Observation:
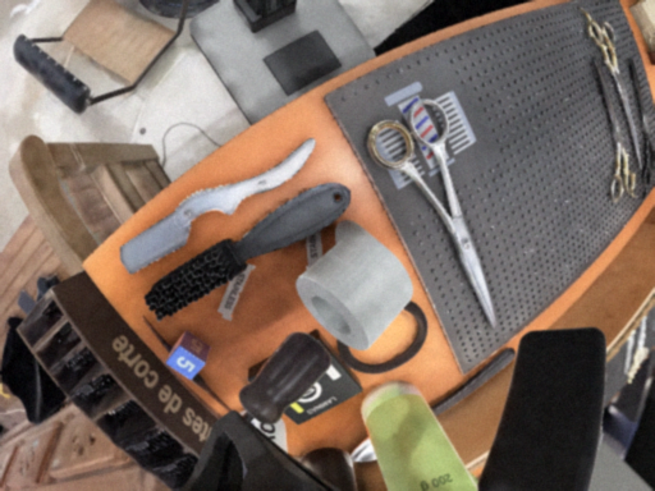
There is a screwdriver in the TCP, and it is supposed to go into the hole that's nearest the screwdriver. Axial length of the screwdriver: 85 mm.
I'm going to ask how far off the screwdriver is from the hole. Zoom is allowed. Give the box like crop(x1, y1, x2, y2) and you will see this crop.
crop(200, 250, 420, 470)
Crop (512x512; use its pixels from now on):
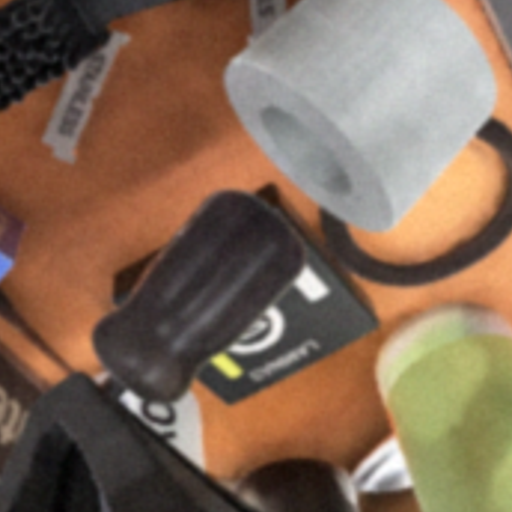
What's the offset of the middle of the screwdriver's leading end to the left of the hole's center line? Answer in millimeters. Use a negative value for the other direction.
-4.7
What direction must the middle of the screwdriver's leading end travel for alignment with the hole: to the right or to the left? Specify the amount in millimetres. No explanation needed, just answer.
Left, 4.7 mm
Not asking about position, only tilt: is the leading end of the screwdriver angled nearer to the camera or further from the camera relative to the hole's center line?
Nearer
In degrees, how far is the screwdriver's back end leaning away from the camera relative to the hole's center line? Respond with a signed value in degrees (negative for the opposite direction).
3
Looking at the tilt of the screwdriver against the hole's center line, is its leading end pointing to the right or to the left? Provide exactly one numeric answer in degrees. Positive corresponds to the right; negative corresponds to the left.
-4
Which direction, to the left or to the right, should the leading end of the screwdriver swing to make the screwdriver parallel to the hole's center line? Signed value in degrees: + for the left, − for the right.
-4
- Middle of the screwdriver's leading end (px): (272, 214)
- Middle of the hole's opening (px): (304, 152)
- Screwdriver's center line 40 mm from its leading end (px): (144, 355)
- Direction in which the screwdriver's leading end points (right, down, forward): [0.63, -0.65, 0.42]
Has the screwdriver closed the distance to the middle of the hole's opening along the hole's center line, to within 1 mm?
No
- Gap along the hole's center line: 14.0 mm
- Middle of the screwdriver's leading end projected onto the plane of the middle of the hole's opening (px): (317, 169)
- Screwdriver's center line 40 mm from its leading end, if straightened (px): (133, 345)
